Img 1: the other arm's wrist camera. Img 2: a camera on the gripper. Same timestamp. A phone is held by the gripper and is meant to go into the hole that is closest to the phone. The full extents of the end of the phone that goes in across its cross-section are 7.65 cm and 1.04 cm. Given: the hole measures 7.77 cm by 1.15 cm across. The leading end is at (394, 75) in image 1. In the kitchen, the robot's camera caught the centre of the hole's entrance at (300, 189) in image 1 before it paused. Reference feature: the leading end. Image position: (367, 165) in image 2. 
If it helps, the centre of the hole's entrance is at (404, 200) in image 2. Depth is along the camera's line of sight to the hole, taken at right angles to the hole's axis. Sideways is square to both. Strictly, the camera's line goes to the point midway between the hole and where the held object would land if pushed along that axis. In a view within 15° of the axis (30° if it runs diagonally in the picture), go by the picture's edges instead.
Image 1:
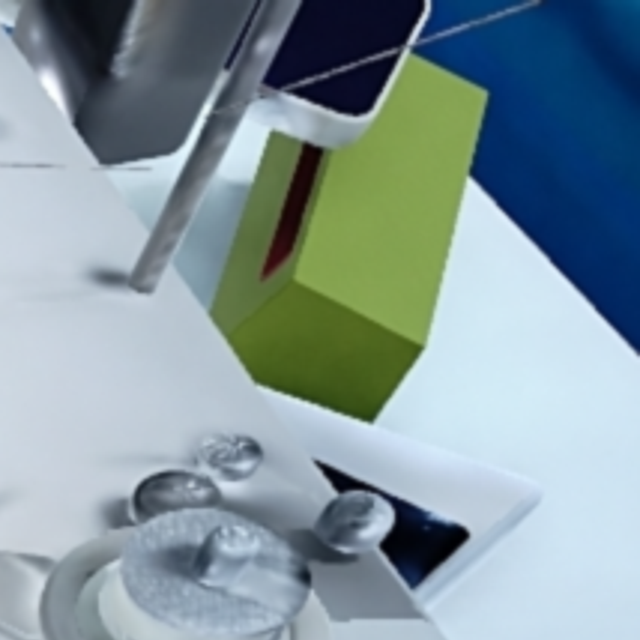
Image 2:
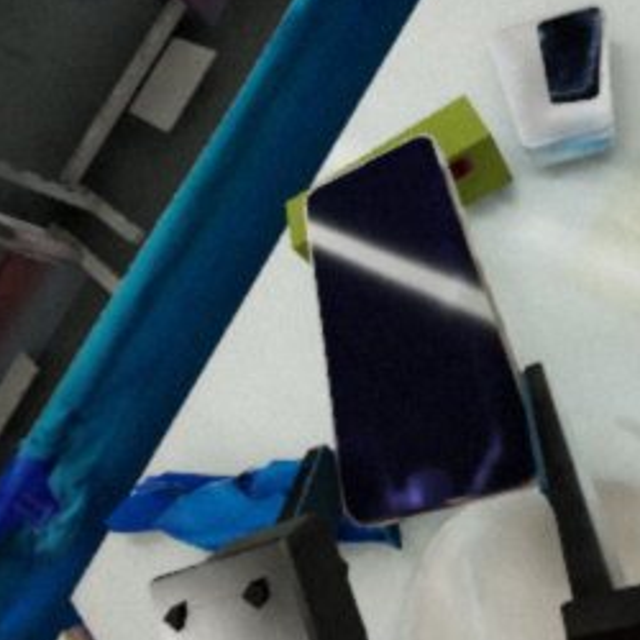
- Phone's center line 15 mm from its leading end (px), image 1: (343, 55)
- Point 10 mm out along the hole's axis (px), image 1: (270, 174)
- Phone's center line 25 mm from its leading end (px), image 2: (376, 203)
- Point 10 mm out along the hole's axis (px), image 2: (409, 211)
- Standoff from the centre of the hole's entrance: 4.5 mm
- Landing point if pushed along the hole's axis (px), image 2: (365, 160)
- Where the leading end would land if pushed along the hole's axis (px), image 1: (409, 82)

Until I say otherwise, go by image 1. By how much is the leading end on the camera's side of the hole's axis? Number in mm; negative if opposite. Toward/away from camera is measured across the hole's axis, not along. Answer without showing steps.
14.5

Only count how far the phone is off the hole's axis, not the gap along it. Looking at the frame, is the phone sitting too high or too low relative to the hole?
Too high

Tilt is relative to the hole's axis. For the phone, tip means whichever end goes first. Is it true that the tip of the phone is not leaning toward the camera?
No

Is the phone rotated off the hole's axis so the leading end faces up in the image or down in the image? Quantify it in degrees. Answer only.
5 degrees up

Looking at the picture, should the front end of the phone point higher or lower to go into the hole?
lower
